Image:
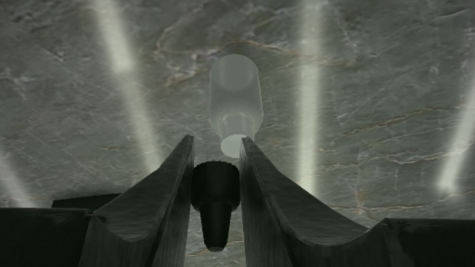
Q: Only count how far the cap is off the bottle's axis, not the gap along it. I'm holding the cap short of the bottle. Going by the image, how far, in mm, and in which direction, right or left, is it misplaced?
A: 7 mm, left

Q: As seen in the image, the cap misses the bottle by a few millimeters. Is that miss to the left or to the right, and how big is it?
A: To the left, 7 mm

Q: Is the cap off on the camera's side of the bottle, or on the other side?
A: the camera's side

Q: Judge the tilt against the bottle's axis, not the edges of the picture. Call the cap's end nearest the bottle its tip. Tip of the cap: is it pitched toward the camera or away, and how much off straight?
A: Toward, 13°

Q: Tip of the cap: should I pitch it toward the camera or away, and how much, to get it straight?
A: Away, 13°
